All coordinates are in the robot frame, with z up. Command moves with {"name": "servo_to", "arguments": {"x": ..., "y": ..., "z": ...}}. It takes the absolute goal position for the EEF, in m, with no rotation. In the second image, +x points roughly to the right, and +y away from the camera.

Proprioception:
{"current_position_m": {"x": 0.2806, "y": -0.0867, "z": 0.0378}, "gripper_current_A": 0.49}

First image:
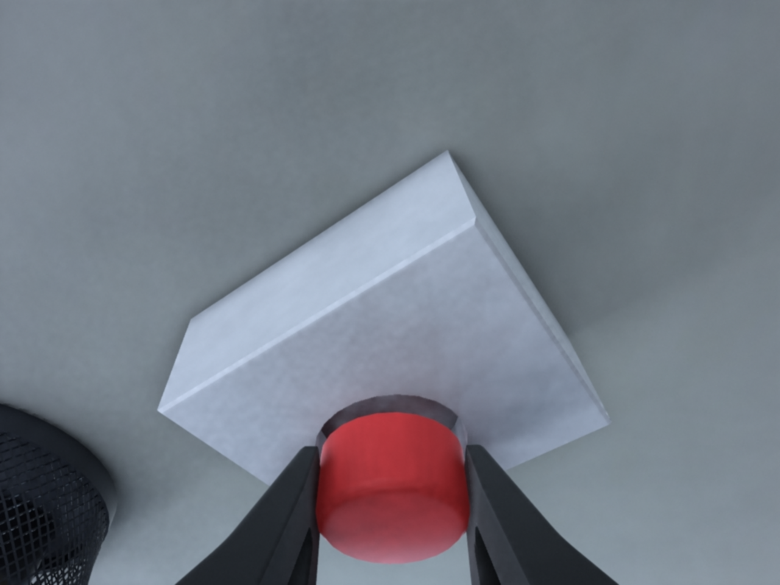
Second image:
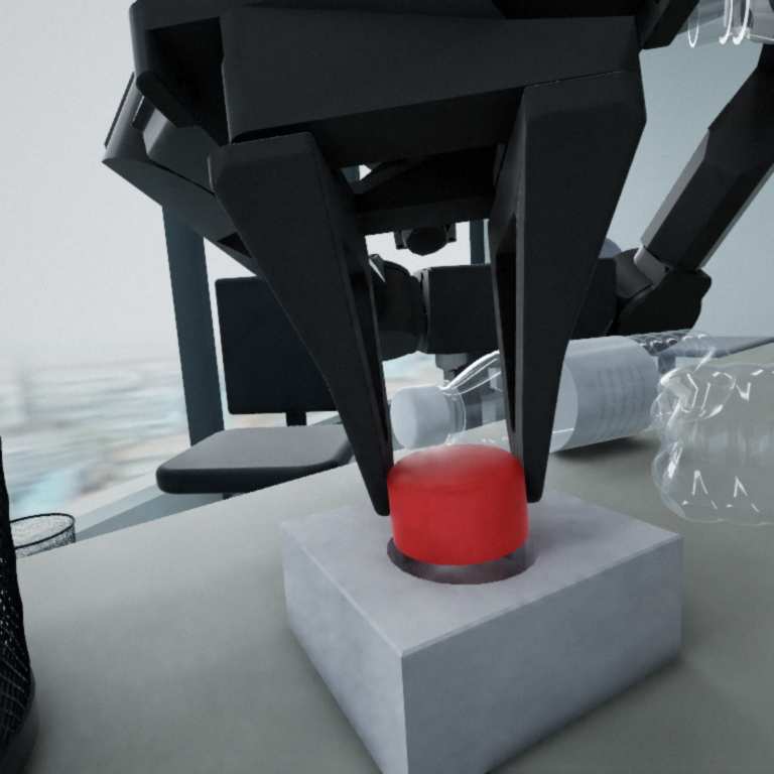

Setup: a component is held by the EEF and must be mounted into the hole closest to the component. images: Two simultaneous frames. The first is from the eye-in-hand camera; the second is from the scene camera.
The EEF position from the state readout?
{"x": 0.2806, "y": -0.0867, "z": 0.0378}
